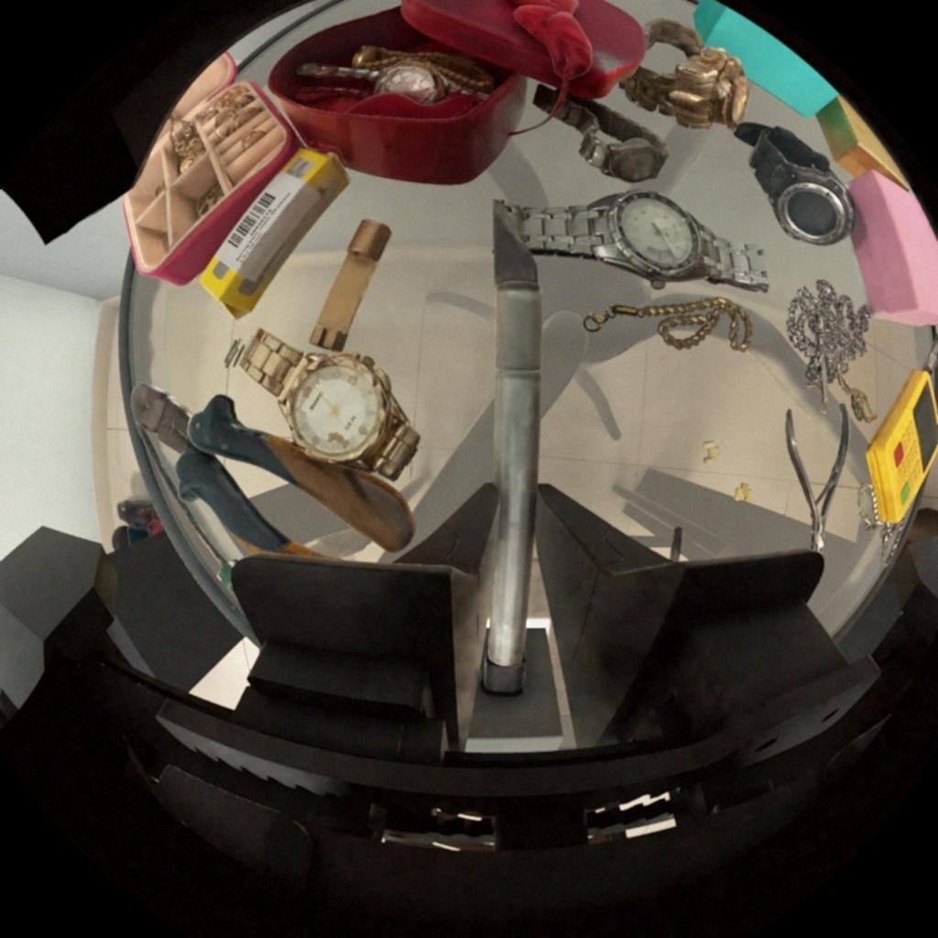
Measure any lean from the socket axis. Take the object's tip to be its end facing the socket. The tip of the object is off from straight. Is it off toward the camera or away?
toward

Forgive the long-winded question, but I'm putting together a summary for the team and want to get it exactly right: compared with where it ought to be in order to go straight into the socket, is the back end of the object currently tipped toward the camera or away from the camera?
Away

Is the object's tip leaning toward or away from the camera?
It's leaning toward the camera.

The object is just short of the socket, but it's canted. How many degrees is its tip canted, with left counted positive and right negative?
-3°

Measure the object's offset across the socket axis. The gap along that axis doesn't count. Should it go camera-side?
No.

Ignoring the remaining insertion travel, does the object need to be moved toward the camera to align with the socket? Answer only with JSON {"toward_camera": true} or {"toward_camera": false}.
{"toward_camera": false}

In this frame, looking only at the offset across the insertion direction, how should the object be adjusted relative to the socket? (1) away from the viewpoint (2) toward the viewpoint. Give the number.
1
